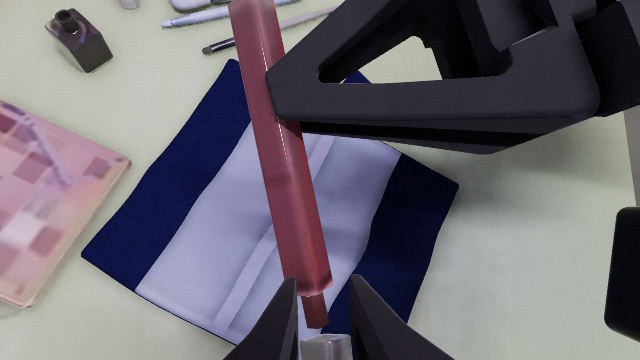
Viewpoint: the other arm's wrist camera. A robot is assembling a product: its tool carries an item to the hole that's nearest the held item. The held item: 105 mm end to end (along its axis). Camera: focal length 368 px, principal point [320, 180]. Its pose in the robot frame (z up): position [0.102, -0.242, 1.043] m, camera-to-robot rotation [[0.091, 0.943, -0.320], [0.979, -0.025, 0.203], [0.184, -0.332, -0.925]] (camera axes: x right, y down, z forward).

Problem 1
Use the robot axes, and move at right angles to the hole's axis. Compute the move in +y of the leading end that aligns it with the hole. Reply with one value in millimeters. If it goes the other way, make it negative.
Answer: 0

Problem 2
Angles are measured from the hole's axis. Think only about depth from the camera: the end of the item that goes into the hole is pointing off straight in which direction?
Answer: Away from the camera

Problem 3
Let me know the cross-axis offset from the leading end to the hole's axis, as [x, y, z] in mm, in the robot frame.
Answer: [0.5, 0.5, 8.1]

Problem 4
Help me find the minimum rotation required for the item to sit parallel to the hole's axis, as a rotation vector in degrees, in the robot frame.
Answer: [-1, -12, -10]

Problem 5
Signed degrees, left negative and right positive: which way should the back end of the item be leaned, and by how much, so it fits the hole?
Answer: +7.4°

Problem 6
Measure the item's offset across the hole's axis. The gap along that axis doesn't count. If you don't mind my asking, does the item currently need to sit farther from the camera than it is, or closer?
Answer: closer

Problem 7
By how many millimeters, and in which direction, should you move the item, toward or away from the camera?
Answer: 8 mm toward the camera

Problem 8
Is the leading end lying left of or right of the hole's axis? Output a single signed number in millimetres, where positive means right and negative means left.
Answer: -2

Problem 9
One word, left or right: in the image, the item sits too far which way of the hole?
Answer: left

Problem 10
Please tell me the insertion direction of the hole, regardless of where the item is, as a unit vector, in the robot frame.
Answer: [1.00, 0.00, -0.06]
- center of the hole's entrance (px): [325, 337]
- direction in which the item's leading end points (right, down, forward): [0.20, 0.98, -0.02]
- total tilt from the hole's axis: 15.5°
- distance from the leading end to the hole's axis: 8 mm
